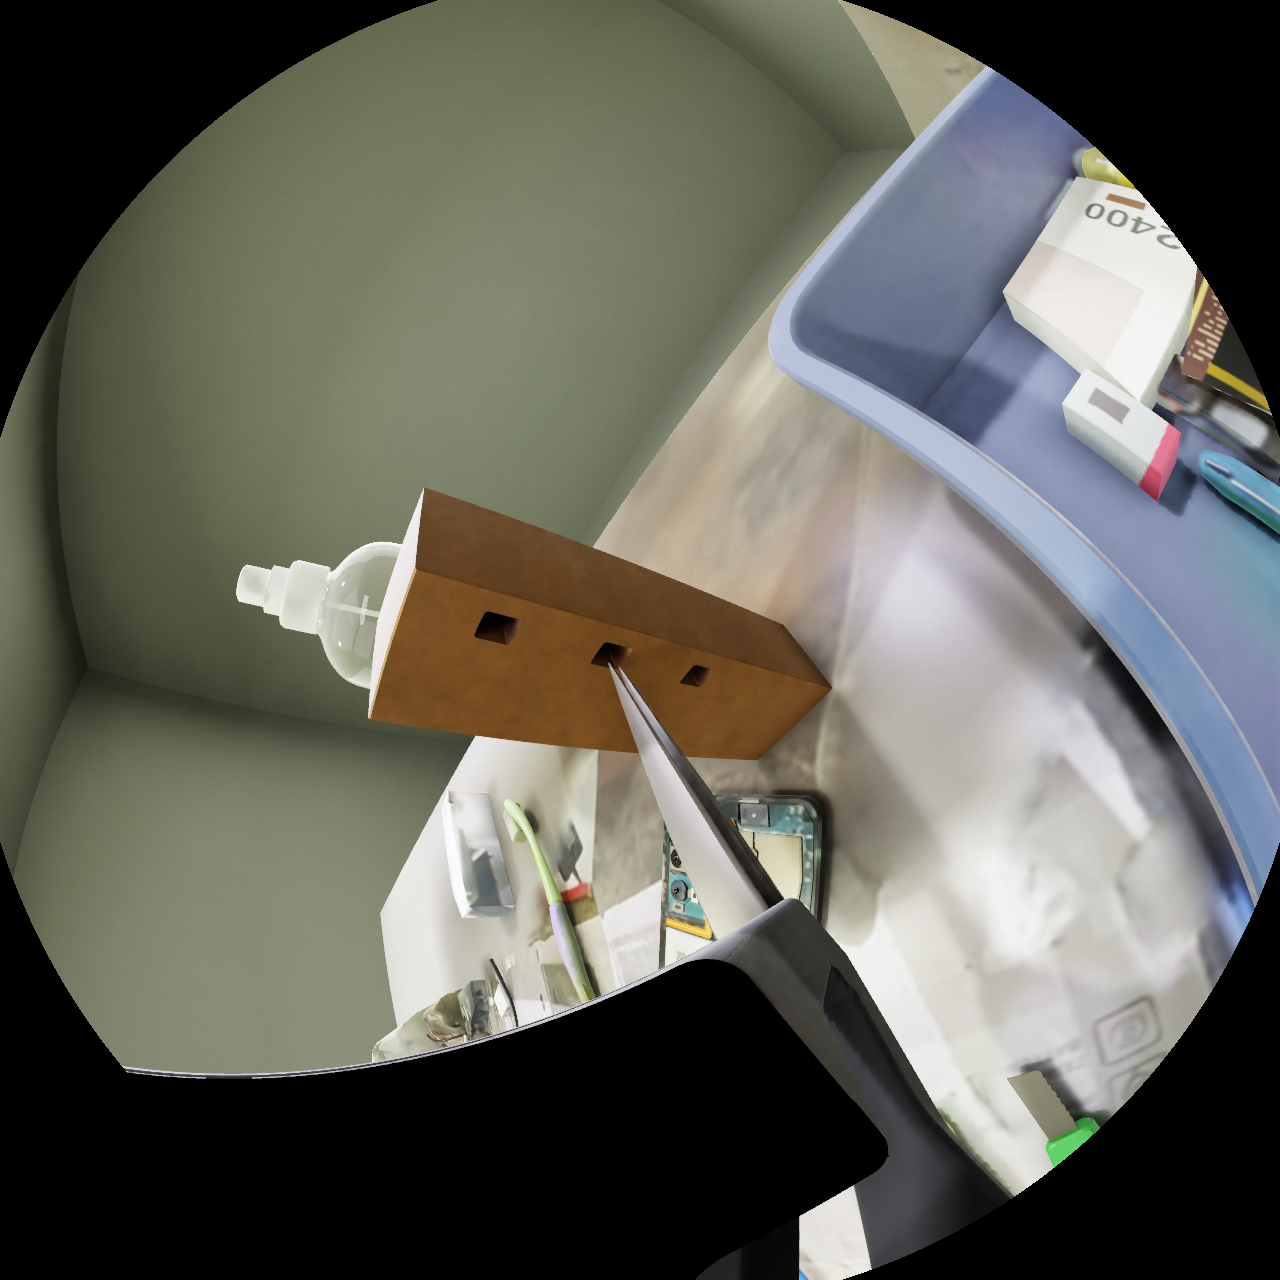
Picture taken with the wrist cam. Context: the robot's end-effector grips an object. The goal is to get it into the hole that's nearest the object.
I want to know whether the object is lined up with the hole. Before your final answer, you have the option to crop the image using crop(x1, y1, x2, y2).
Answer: crop(550, 620, 720, 790)
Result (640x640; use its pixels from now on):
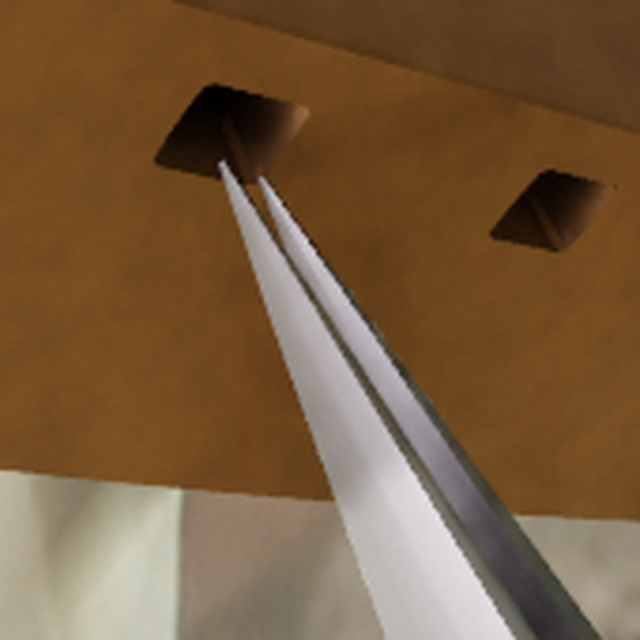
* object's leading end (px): (243, 171)
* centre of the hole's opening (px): (231, 136)
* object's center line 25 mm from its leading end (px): (432, 533)
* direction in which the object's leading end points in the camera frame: [-0.38, -0.63, 0.68]
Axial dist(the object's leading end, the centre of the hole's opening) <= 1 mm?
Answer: yes
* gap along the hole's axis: 0.2 mm
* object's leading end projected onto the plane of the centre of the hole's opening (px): (241, 168)
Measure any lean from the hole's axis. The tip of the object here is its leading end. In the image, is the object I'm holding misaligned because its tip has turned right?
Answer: No
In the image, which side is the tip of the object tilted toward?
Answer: Left
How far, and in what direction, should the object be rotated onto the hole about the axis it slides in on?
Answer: 10 degrees counterclockwise
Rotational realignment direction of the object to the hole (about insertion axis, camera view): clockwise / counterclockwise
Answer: counterclockwise
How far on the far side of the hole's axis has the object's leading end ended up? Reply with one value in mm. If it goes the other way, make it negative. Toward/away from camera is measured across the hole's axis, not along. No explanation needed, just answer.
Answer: +2.7
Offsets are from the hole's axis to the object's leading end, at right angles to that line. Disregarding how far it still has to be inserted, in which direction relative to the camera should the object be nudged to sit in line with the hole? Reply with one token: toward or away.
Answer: toward
